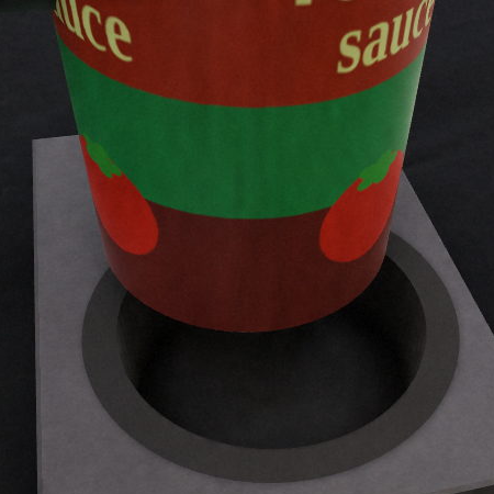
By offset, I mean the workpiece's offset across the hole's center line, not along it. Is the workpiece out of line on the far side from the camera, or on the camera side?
On the far side from the camera, 20 mm.

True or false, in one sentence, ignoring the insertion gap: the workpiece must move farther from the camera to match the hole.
False, it must not move farther from the camera.

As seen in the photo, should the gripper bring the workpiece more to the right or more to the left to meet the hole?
It should bring it more to the right.

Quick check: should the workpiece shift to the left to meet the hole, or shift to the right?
It should shift to the right.
